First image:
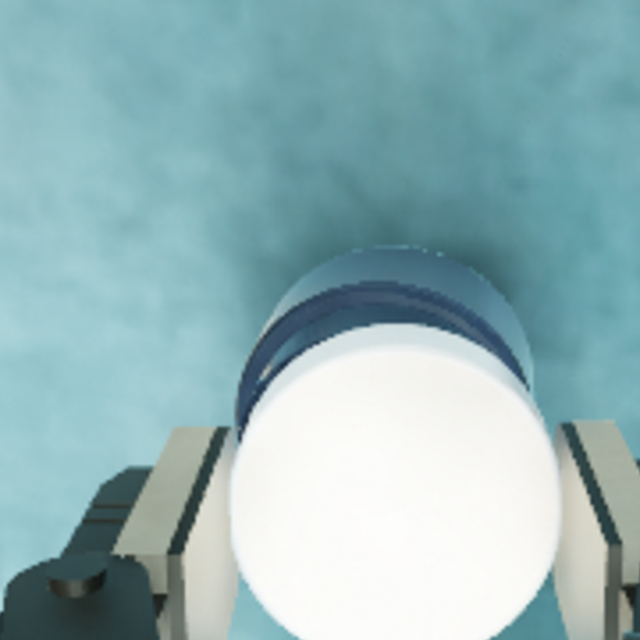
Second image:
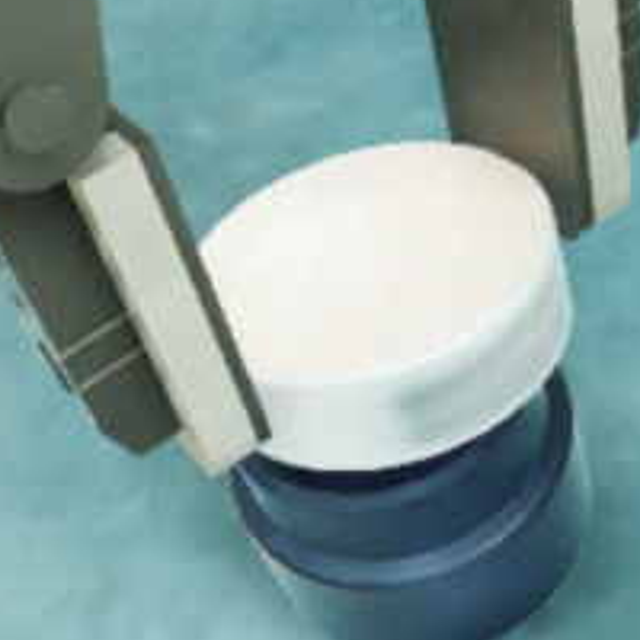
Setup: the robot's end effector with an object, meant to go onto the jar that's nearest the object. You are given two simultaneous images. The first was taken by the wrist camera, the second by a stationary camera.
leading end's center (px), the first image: x=396, y=477
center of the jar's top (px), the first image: x=374, y=462
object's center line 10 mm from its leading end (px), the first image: x=396, y=504
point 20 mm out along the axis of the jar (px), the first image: x=355, y=538
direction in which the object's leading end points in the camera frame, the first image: [-0.05, -0.18, 0.98]
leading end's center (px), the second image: x=387, y=335
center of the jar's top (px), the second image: x=370, y=370
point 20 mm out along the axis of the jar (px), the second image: x=320, y=248
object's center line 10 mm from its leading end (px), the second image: x=364, y=264
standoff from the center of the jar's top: 4 mm
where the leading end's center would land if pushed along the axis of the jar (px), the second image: x=395, y=355
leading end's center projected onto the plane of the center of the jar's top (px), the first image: x=399, y=465
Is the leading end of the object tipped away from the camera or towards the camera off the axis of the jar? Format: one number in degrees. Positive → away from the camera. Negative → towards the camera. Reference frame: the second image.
-9
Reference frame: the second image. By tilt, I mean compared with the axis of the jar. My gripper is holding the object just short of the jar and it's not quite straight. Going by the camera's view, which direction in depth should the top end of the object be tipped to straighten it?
Toward the camera
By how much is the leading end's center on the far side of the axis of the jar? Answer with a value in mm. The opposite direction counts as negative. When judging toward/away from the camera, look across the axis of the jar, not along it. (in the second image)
1
